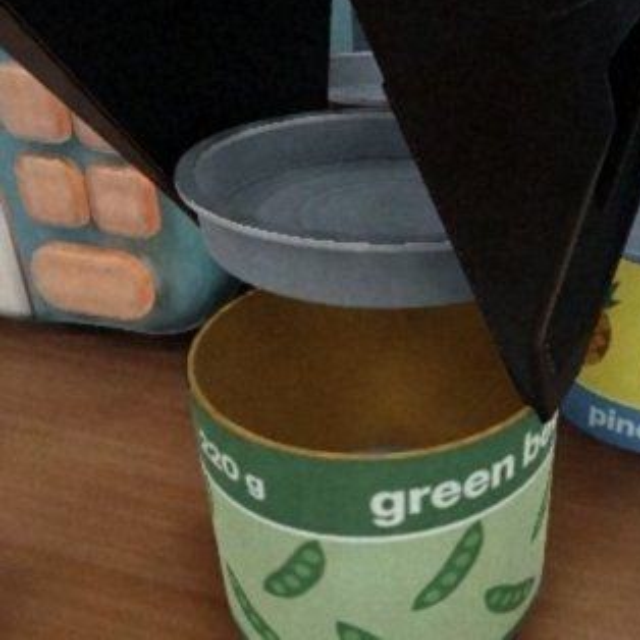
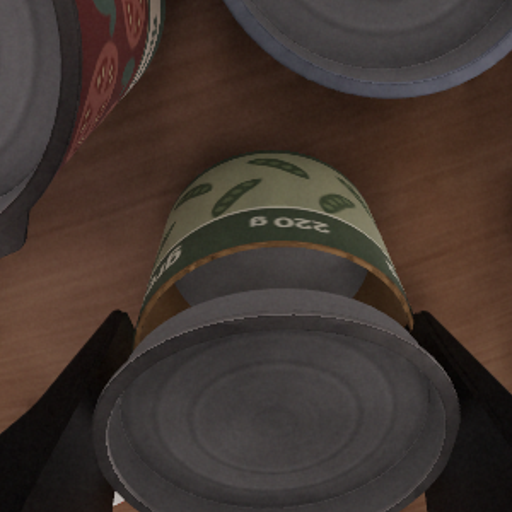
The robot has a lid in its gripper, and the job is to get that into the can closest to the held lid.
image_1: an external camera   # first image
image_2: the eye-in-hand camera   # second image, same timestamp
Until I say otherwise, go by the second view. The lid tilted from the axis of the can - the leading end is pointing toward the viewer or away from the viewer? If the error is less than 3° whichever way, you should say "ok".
ok
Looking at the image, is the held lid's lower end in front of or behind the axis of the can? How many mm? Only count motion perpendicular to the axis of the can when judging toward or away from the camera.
5.1 mm in front
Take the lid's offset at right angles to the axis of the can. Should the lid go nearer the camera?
No
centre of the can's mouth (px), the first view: (382, 340)
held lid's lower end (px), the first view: (394, 223)
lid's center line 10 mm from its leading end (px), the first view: (392, 165)
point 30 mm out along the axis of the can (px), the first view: (377, 173)
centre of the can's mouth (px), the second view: (276, 366)
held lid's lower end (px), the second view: (275, 415)
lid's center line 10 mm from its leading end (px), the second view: (278, 456)
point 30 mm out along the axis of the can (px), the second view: (284, 474)
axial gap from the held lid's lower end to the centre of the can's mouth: 19.8 mm
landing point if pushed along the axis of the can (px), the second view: (271, 348)
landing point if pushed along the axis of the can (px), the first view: (396, 326)
